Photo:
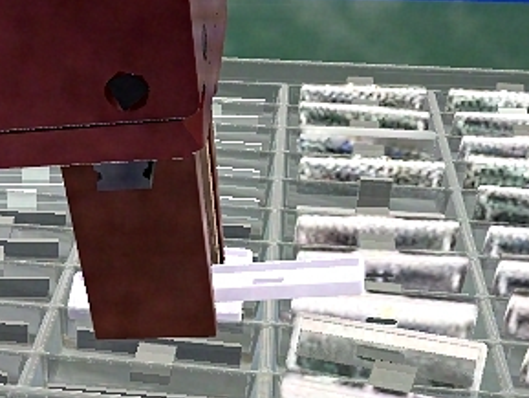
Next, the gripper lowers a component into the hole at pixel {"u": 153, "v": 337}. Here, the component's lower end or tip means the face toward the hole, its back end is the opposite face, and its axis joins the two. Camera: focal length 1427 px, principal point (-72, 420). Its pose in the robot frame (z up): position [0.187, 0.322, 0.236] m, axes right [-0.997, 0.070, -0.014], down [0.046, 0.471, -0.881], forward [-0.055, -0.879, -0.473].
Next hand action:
Tilt the component's back end 9 degrees right, pivoting on its lower end. Roll it 3 degrees counterclockwise, as seen from its back end. Shift the component 21.2 mm left and 5.4 mm toward the camera. Then push it straight in.

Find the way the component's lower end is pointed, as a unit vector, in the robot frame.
[-0.16, 0.03, -0.99]

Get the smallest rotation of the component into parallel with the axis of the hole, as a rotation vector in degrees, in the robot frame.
[-2, -9, 0]

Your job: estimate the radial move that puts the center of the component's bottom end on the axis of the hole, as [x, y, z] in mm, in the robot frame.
[21.8, -0.6, 0.0]

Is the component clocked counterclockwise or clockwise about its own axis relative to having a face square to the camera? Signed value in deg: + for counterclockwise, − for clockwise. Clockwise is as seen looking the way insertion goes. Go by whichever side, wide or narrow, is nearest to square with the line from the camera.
-6
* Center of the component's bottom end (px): (268, 288)
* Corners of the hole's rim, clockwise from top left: (59, 308), (261, 324), (258, 370), (42, 351)
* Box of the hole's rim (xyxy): [42, 308, 261, 370]
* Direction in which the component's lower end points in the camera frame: [0.18, 0.88, 0.45]
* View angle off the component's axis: 67 degrees
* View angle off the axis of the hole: 65 degrees
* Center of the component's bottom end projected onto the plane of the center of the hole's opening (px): (263, 334)
